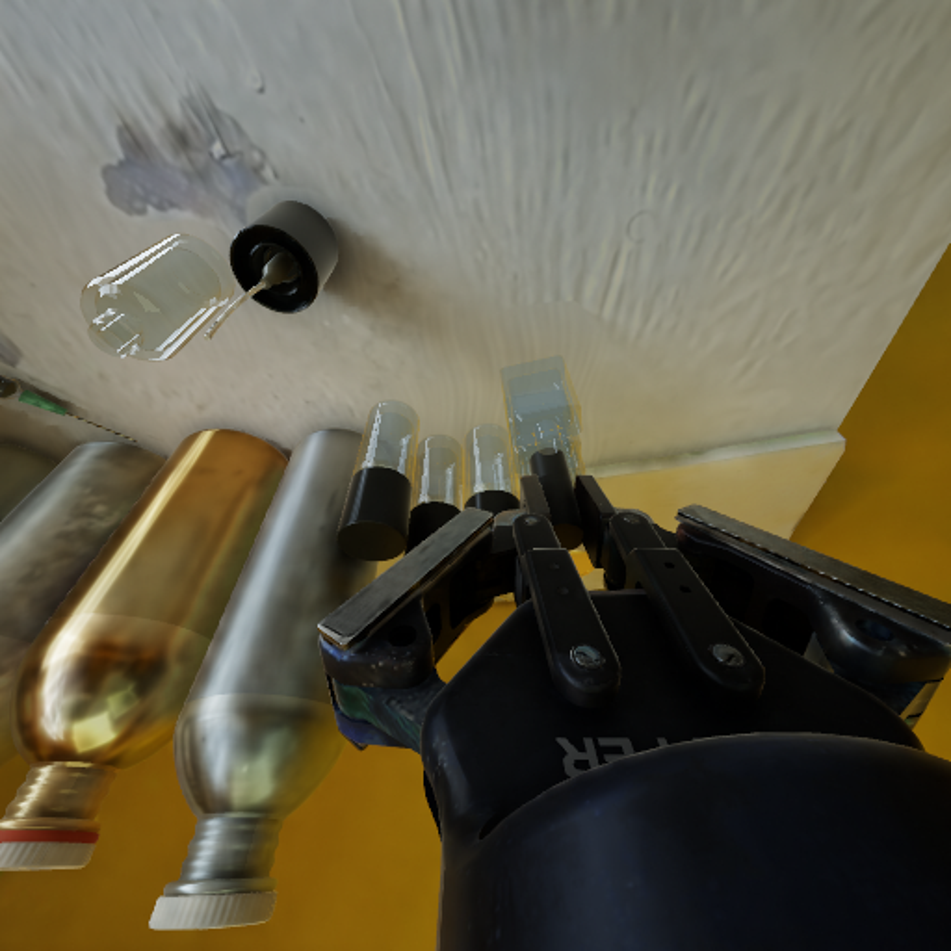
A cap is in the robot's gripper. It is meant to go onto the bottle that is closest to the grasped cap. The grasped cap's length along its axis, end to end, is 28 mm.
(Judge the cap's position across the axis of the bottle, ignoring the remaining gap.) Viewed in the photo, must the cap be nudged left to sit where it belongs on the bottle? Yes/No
No
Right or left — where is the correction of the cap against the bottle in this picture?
Right
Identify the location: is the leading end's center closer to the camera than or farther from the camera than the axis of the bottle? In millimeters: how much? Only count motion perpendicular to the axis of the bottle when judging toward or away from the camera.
Farther, 6.2 mm
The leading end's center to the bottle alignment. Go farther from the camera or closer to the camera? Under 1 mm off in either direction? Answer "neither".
Closer
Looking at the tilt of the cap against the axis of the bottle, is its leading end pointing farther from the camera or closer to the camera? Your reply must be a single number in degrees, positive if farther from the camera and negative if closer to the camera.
+2.0
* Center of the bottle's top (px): [549, 445]
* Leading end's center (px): [551, 489]
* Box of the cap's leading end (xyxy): [529, 473, 573, 504]
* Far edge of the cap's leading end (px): [554, 503]
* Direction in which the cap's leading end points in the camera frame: [-0.01, -0.69, 0.72]
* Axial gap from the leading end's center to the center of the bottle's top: 21.8 mm
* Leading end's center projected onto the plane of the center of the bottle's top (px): [544, 456]
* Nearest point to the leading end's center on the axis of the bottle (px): [557, 478]
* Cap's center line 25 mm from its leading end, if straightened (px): [561, 535]
